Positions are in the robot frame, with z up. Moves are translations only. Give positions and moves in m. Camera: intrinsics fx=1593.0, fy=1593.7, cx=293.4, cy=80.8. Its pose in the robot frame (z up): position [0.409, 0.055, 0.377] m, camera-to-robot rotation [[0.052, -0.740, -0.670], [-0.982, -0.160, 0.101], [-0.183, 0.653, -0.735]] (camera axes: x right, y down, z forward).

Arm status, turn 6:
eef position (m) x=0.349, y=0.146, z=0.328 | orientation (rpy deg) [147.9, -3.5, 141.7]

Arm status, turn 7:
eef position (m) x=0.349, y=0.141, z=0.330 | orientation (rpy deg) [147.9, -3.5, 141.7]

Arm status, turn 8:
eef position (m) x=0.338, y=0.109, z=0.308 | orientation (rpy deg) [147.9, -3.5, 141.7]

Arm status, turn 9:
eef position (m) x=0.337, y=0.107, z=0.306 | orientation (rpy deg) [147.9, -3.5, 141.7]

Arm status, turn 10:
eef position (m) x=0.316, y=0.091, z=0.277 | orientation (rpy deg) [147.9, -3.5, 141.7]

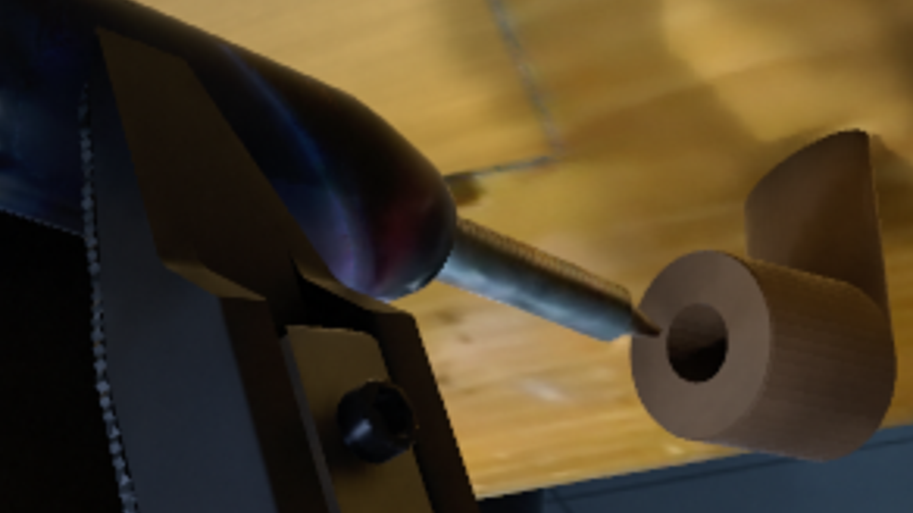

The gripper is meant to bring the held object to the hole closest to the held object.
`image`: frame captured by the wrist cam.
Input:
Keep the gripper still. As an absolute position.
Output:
x=0.316, y=0.091, z=0.277
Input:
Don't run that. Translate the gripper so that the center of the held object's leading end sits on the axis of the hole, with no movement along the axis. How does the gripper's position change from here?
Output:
x=0.002, y=-0.002, z=0.002
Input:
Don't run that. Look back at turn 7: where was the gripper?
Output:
x=0.349, y=0.141, z=0.330
